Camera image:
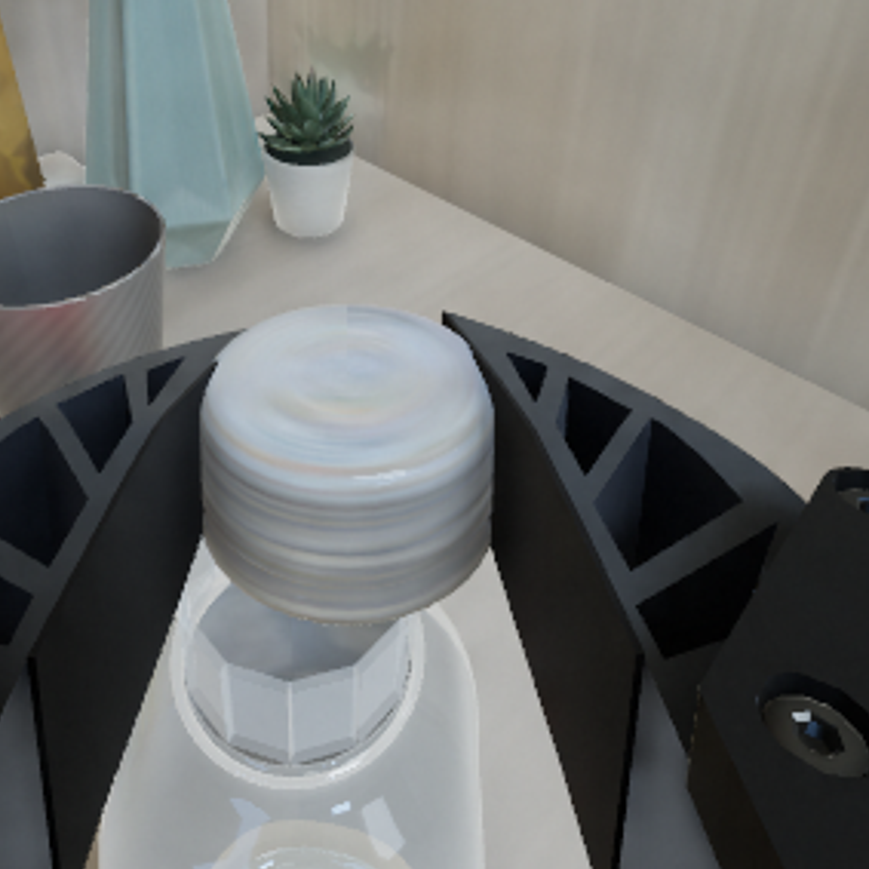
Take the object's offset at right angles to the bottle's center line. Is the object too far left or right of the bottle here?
right

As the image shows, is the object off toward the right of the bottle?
Yes

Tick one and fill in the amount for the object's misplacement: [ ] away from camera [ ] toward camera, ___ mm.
Away from camera, 2.7 mm

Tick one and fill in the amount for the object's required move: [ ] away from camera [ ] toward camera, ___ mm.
Toward camera, 2.7 mm

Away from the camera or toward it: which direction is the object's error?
Away from the camera.

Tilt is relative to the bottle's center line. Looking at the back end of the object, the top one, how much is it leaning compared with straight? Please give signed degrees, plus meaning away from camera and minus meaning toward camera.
+9°

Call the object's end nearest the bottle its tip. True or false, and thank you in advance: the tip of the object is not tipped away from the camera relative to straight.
True

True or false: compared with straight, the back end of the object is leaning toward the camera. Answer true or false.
false
